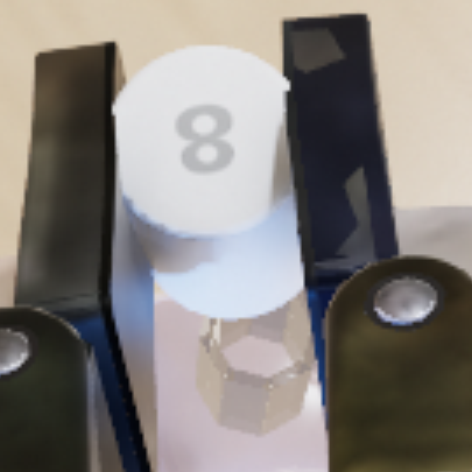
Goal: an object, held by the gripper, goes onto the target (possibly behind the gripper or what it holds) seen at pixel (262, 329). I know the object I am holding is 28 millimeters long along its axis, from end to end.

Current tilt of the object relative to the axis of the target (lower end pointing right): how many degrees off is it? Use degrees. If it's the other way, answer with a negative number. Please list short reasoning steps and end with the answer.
Lower end at x=234, y=228
20 mm back along its center line: x=214, y=165
If it were straight, that would be at x=240, y=162
The difference has a component of 26.1 px left
At about 11.6 px/mm, that's 26.1 / 11.6 = 2.2 mm
Its rear end leans asin(2.2 / 20) = 6° that way, so its lower end points right
Answer: 6
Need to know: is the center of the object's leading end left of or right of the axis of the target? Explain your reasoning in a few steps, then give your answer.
Lower end at x=234, y=228, target at x=262, y=329
Gap along the axis ≈ 29.6 mm
Pushed straight on, it lands at x=226, y=306
Its miss has a component of 36.5 px left
Scale that way ≈ 9.34 px/mm
Offset = 36.5 / 9.34 = 3.9 mm
Answer: Left
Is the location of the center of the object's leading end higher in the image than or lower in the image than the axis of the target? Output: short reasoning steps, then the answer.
Lower end at x=234, y=228, target at x=262, y=329
Gap along the axis ≈ 29.6 mm
Pushed straight on, it lands at x=226, y=306
Its miss has a component of 21.7 px up in the image
Scale that way ≈ 9.04 px/mm
Offset = 21.7 / 9.04 = 2.4 mm
Answer: Higher
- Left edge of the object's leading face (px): x=140, y=228
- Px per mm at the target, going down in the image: 9.1
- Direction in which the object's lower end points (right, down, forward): [0.00, 0.29, 0.96]
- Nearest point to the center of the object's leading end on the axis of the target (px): x=274, y=254
